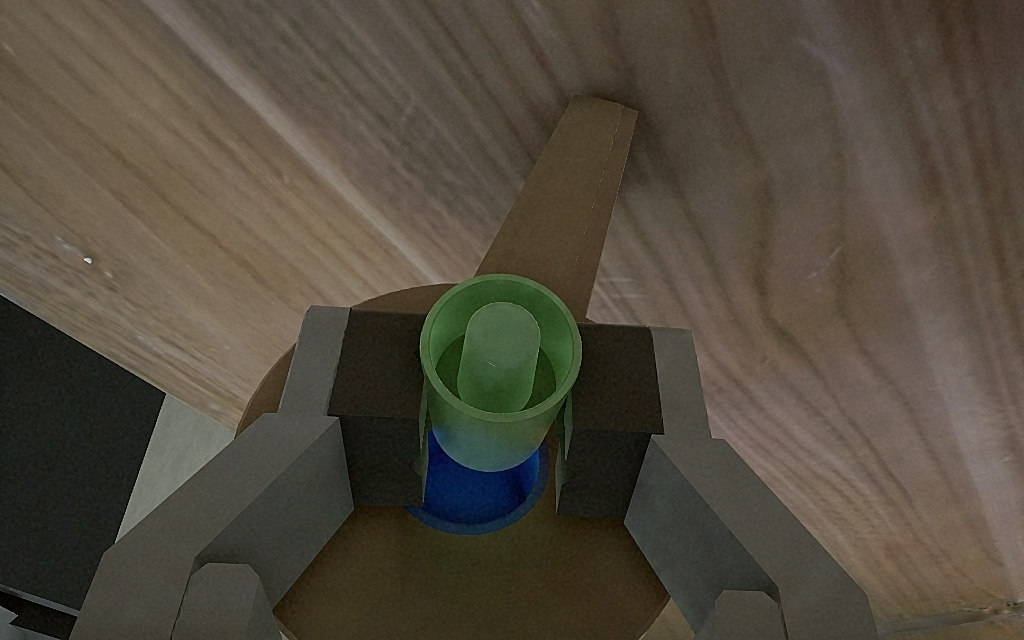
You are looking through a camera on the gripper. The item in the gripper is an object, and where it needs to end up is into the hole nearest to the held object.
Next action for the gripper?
Tilt the object's back end 13.5 deg to the far side, pivoting on its leading end. Shift the object 2.1 mm left and 1.7 mm to the near side. Then guide it straight in.
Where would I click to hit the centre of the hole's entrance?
(468, 457)
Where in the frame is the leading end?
(489, 414)
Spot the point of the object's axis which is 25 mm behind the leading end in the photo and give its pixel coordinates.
(502, 340)
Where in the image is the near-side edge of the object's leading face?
(482, 472)
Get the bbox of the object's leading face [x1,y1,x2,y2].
[430, 359, 548, 472]
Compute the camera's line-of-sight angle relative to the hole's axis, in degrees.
28.6 deg
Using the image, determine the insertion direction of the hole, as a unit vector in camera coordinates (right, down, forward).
[-0.10, 0.62, 0.78]
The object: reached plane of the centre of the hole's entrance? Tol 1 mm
no
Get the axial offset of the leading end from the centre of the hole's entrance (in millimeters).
9.2 mm
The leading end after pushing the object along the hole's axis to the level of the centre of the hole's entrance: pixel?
(484, 448)
